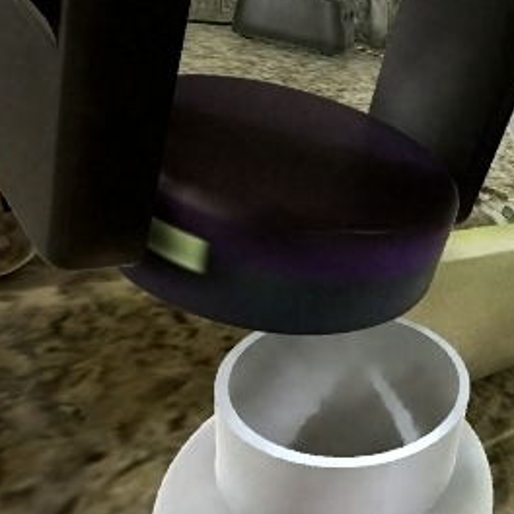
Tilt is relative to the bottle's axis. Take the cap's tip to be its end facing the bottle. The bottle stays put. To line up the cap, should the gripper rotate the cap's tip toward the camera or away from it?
Rotate the tip 6° toward the camera.
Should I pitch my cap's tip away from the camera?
No.
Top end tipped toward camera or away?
toward
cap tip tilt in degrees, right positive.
-9
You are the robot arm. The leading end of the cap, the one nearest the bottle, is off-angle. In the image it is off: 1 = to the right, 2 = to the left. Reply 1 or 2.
2
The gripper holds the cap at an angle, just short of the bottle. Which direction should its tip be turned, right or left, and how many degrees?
Right, 9 degrees
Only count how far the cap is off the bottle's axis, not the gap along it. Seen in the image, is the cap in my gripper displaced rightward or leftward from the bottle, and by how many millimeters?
Leftward, 9.7 mm
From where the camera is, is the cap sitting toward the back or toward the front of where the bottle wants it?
back
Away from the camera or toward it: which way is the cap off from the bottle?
away
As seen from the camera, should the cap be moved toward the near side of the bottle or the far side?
near
